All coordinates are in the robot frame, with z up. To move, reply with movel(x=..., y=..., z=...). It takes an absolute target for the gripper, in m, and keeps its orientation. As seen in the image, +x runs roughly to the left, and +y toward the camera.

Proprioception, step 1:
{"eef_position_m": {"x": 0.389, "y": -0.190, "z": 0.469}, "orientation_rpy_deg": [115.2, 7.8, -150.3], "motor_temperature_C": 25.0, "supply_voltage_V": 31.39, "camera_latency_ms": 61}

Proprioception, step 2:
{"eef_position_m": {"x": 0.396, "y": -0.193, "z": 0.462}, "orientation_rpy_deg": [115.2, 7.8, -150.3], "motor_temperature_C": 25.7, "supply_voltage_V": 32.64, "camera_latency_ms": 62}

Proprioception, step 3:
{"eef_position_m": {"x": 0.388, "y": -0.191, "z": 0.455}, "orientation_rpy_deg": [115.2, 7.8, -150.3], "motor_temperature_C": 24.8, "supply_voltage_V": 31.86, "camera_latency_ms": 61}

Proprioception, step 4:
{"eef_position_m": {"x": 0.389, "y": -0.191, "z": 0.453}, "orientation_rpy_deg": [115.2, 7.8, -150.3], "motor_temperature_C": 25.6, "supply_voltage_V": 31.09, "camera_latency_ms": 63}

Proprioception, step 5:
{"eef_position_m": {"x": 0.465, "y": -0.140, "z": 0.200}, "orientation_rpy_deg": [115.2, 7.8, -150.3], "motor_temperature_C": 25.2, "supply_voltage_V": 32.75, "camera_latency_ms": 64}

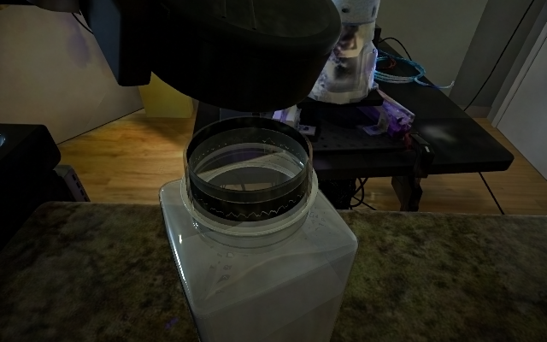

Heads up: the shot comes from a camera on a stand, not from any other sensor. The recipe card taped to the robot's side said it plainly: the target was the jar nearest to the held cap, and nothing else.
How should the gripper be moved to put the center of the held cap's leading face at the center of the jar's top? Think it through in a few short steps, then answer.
Now at {"x": 0.465, "y": -0.140, "z": 0.200}
Move by {"x": -0.004, "y": 0.000, "z": -0.037}
x: 0.465 - 0.004 = 0.461
y: -0.140 + 0.000 = -0.140
z: 0.200 - 0.037 = 0.163
So: movel(x=0.461, y=-0.140, z=0.163)
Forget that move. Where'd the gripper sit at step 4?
{"x": 0.389, "y": -0.191, "z": 0.453}
